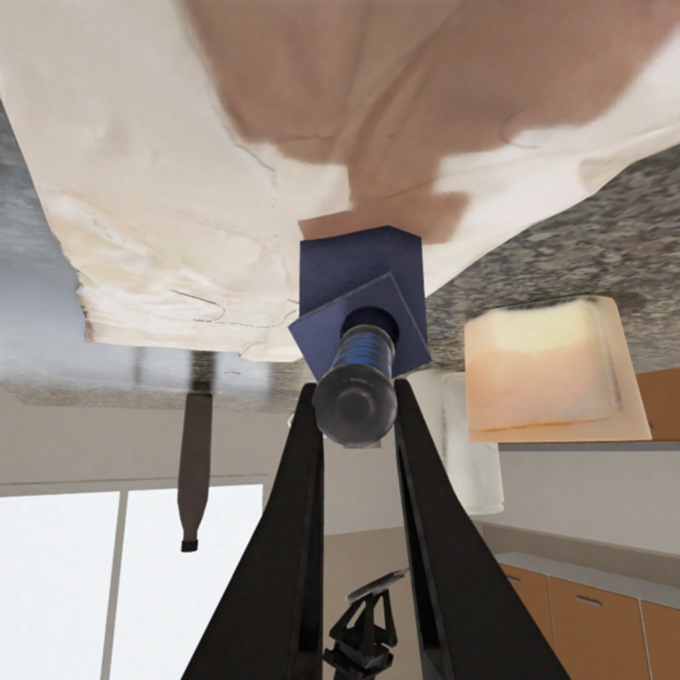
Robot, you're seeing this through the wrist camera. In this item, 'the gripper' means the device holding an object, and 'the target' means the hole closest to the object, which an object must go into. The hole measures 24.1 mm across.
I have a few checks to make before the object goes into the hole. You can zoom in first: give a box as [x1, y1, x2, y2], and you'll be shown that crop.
[250, 270, 450, 470]
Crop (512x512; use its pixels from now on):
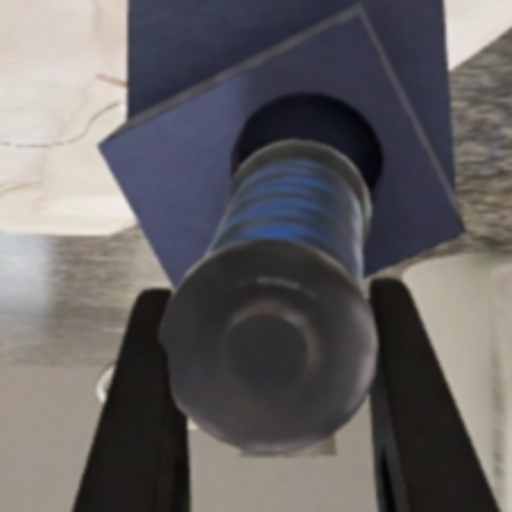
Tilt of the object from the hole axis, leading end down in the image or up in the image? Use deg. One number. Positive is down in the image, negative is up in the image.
1
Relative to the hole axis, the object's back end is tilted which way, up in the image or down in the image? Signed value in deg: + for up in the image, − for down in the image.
1
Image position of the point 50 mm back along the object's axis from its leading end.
(272, 325)
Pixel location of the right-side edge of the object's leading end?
(370, 211)
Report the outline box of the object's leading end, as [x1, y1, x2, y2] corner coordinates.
[227, 138, 370, 278]
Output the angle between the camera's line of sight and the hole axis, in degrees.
13°
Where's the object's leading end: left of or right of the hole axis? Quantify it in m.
left, 0.0002 m
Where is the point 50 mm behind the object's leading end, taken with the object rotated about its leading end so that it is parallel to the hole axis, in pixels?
(265, 334)
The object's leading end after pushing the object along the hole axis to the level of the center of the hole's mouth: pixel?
(305, 182)
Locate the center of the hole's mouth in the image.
(306, 168)
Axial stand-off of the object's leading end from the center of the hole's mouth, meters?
Can't tell exactly from nearly end-on: about 0.0120 to 0.0310 m. A look from the side would settle it.
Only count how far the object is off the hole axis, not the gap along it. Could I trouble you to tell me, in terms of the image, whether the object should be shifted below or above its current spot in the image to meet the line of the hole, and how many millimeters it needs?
Above, 2.2 mm
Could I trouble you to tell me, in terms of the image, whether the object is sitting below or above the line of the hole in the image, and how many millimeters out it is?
Below, 2.2 mm
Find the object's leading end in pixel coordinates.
(298, 209)
